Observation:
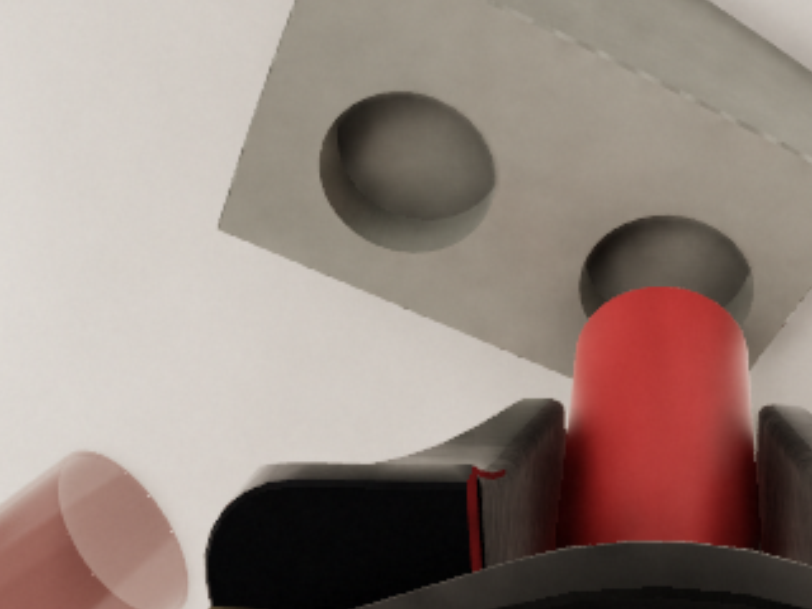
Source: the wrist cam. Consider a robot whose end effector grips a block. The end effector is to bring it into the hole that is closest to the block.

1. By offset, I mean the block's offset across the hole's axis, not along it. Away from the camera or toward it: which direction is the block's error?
Away from the camera.
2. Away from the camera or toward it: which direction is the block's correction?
Toward the camera.
